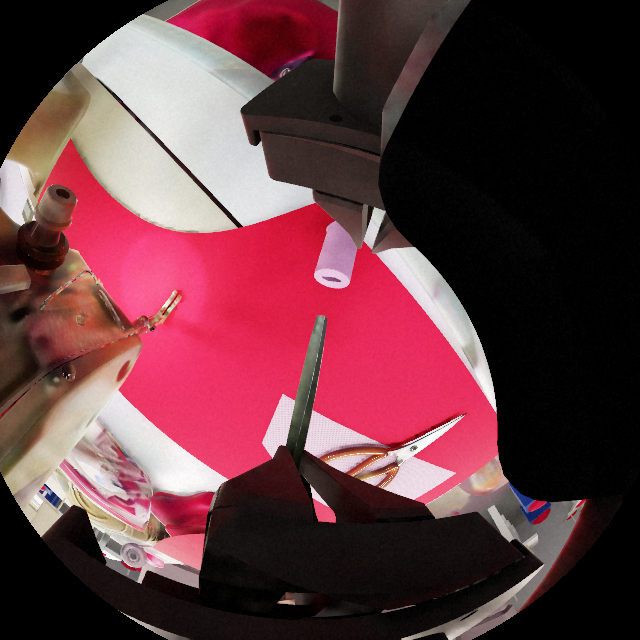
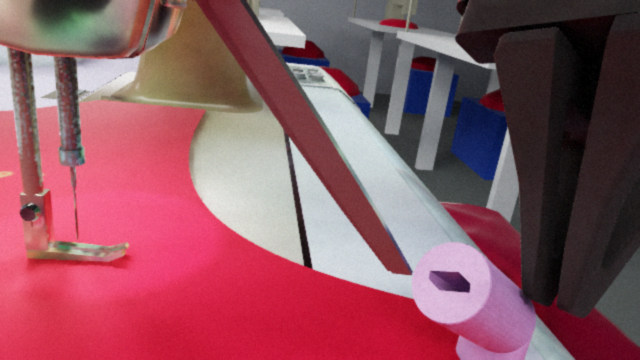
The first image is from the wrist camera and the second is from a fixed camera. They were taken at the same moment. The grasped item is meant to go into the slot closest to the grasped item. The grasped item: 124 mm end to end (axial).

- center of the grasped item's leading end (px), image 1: [322, 316]
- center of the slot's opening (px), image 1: [331, 279]
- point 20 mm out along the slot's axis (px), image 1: [324, 307]
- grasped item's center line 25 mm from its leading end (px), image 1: [314, 352]
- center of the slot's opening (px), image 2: [448, 281]
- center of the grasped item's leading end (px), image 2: [400, 271]
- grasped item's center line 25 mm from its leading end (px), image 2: [359, 211]
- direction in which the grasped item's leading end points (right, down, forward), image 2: [0.44, 0.62, 0.65]
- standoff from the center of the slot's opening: 24 mm
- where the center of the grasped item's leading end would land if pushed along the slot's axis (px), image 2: [442, 298]
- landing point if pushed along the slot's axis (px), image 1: [331, 283]
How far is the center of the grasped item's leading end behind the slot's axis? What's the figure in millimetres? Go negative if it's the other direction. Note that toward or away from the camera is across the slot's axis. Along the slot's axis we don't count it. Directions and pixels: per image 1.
+5
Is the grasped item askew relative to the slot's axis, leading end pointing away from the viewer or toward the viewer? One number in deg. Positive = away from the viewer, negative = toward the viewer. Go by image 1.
+14
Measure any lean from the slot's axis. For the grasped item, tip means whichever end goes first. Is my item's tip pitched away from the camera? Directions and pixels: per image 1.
Yes.
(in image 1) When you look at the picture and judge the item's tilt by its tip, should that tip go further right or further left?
The tip should go further right.
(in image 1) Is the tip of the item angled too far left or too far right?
Too far left
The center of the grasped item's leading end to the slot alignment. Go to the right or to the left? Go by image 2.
right
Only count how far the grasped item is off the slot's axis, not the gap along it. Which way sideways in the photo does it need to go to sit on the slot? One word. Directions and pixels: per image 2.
right
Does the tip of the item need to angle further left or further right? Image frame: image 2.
Further right
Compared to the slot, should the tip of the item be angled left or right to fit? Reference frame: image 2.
Right.
